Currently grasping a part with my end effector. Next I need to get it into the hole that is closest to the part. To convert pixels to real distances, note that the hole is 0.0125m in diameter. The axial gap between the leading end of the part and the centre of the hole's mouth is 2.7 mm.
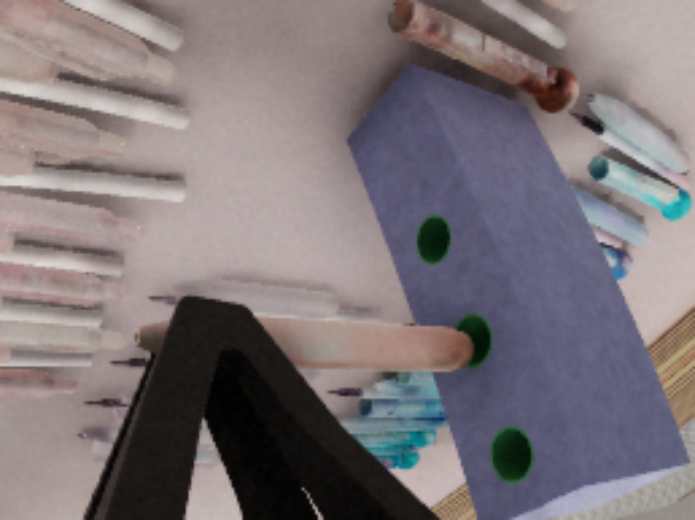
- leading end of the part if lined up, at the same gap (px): [464, 340]
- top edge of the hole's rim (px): [472, 315]
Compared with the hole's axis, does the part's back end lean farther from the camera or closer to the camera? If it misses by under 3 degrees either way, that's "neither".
neither
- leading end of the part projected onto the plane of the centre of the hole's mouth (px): [467, 350]
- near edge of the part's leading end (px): [473, 350]
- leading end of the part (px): [460, 350]
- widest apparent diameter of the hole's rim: 49 px
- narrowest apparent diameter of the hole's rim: 35 px
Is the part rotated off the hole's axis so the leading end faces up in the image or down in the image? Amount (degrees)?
0 degrees
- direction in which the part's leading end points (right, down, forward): [0.90, 0.03, 0.43]
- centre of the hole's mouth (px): [472, 340]
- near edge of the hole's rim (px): [490, 341]
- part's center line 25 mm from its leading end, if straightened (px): [387, 347]
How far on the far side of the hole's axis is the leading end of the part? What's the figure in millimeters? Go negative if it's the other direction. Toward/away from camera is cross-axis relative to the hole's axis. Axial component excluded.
1.5
